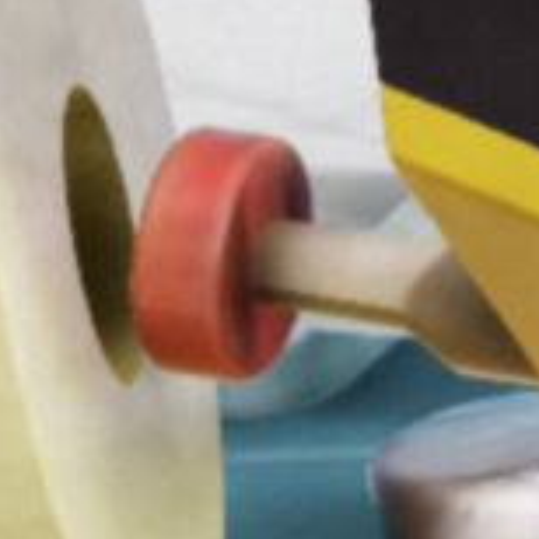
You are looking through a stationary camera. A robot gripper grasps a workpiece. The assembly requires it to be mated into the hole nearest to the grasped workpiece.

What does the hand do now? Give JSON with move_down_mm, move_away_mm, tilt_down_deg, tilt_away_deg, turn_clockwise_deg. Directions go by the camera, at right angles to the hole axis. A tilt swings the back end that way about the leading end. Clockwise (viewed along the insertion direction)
{"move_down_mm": -1.6, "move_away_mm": 1.7, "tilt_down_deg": -18, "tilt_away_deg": 12, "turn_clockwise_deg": 0}
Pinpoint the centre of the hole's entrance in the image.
[104, 235]
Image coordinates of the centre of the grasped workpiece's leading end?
[178, 246]
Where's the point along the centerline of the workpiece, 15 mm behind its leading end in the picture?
[388, 281]
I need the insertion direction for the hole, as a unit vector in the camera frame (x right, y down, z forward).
[-0.97, 0.17, 0.16]
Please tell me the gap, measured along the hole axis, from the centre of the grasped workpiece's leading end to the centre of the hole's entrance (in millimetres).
5.1
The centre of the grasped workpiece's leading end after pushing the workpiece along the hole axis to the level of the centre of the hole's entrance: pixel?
[102, 260]
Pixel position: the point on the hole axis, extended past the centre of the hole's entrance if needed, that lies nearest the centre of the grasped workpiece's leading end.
[178, 222]
